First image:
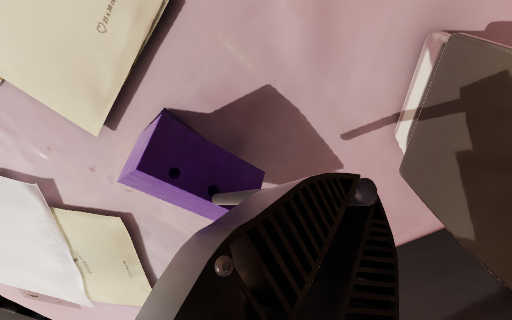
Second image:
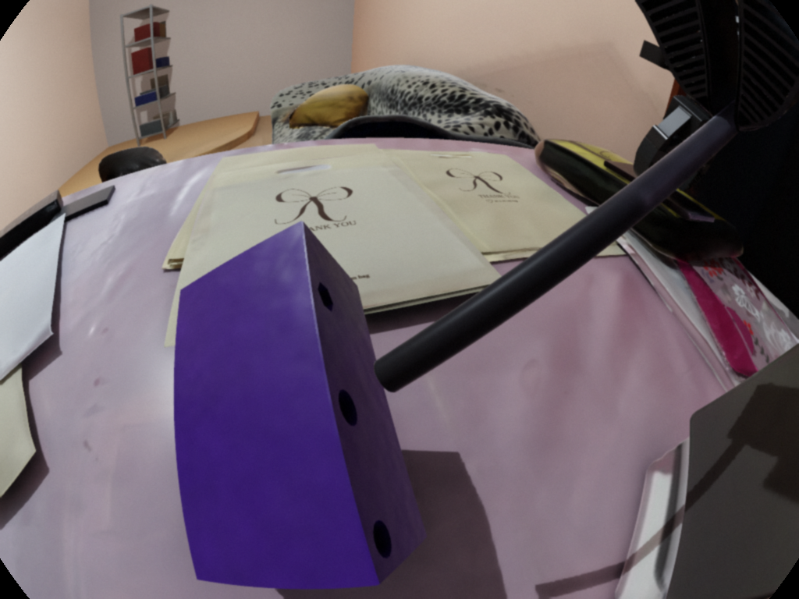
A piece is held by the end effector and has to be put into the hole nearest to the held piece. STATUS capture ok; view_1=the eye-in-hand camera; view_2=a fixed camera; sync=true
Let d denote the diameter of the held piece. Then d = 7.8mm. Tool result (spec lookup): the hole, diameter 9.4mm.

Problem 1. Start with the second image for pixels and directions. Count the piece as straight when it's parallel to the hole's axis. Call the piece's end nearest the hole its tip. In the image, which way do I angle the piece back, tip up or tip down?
Tip up
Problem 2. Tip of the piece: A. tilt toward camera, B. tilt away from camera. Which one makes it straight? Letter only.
A
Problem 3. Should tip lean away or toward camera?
toward
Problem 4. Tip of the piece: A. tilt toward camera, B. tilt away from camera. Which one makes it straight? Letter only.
A
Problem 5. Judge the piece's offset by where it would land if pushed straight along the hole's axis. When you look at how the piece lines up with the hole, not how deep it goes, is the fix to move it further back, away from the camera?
Yes
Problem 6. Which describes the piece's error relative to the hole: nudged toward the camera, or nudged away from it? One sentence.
It's nudged toward the camera.
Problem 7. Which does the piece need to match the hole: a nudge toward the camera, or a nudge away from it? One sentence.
It needs a nudge away from the camera.
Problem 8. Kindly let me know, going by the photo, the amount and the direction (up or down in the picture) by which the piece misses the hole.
Up, 3.8 mm
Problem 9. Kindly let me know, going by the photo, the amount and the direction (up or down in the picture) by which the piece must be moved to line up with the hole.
Down, 3.8 mm
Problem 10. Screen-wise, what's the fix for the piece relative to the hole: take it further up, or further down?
Take it further down on the screen.
